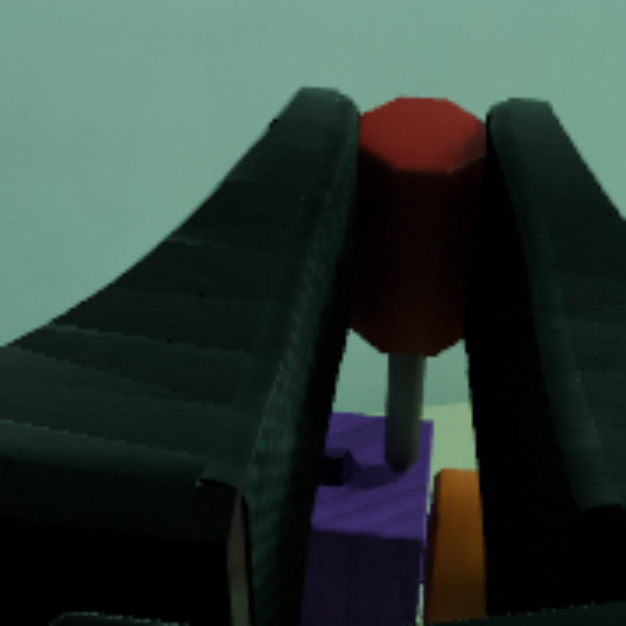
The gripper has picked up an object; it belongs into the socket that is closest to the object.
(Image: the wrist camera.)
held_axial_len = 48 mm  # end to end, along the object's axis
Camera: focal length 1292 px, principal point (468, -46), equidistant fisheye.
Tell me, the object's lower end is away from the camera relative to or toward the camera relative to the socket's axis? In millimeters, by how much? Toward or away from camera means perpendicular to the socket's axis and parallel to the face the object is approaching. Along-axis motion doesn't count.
Toward, 0.3 mm
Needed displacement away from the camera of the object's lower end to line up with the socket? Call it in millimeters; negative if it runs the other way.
0.3
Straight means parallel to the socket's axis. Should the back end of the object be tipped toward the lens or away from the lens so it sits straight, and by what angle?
Away from the lens, 9.3°
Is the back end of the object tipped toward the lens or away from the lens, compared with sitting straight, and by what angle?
Toward the lens, 9.3°
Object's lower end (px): (400, 468)
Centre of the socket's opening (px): (326, 465)
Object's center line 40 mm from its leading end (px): (418, 197)
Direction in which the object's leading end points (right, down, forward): [-0.08, 0.89, 0.44]
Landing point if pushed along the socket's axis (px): (399, 472)
